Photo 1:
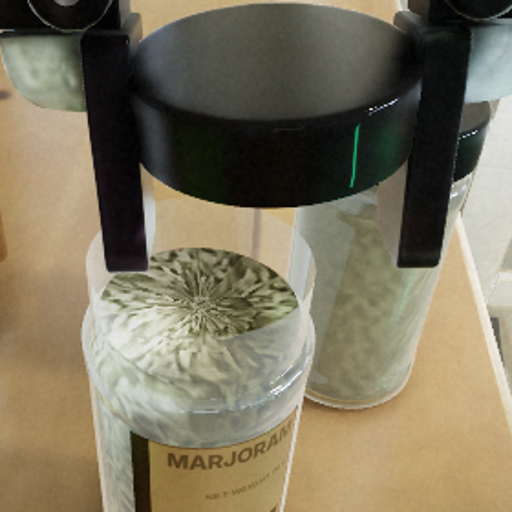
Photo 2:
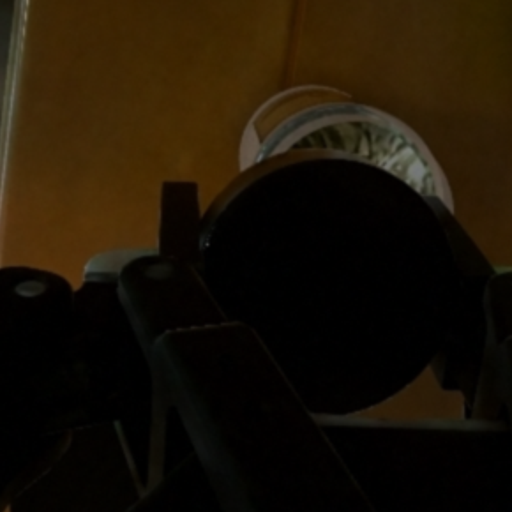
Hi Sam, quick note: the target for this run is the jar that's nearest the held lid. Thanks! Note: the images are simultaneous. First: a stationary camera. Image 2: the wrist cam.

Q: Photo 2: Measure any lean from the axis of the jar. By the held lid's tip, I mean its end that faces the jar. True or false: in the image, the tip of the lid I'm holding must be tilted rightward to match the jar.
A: True
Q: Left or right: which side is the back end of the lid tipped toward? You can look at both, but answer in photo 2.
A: Right
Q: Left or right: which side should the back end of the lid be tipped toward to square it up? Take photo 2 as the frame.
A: Left
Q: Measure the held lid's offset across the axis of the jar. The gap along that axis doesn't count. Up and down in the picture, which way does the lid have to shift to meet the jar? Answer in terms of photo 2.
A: Up
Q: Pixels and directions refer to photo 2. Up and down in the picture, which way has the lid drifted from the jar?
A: Down
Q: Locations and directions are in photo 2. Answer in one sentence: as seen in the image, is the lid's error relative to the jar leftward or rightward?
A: Its error is leftward.
